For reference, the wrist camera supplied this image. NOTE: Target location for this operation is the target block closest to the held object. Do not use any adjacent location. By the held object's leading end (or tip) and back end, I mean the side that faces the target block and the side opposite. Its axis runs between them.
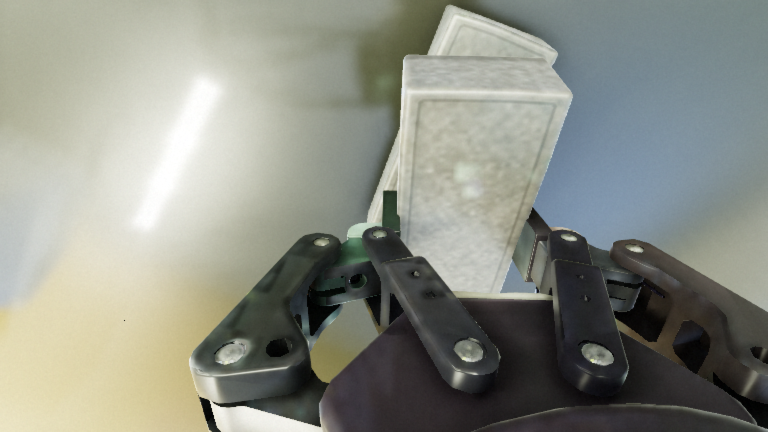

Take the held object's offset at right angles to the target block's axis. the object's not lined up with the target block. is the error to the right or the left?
to the left
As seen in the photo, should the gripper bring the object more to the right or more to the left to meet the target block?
It should bring it more to the right.
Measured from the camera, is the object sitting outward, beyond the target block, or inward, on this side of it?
Outward
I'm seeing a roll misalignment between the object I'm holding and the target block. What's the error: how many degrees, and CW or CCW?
17° CCW
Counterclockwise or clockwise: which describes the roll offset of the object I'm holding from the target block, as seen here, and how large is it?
Counterclockwise, 17°.
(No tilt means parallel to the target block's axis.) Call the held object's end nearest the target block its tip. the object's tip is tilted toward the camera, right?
yes
